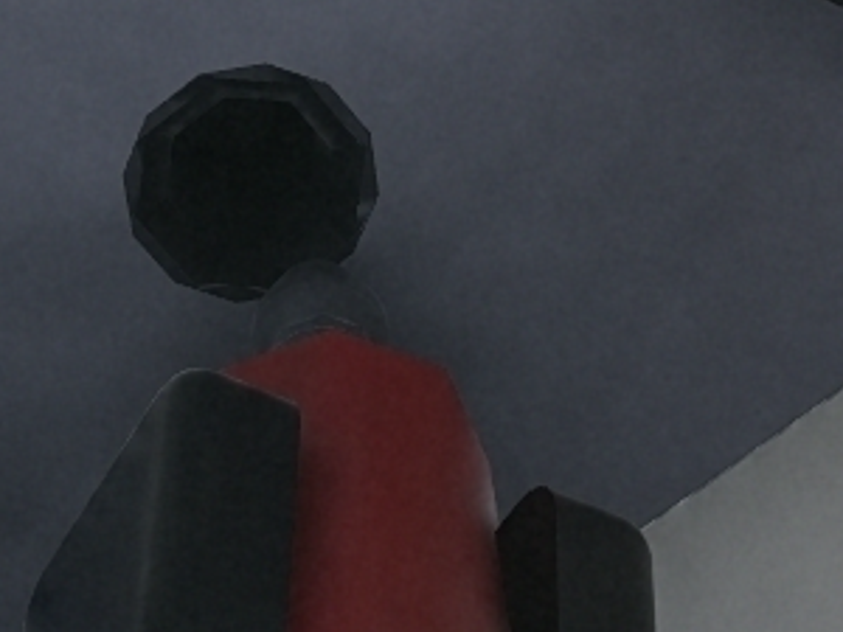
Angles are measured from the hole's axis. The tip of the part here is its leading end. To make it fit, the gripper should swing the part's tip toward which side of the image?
Left
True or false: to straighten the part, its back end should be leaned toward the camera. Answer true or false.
true
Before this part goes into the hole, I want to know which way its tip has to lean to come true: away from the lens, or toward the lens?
Away from the lens
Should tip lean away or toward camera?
away
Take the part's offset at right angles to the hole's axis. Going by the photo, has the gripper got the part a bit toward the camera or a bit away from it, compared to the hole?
A bit away from the camera, 7 mm.
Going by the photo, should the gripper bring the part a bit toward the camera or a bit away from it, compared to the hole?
A bit toward the camera, 7 mm.
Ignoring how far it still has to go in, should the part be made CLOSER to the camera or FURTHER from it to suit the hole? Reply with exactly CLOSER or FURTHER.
CLOSER
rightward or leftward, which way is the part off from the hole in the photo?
rightward
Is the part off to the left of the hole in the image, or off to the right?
It's off to the right.
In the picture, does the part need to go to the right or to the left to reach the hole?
It needs to go to the left.
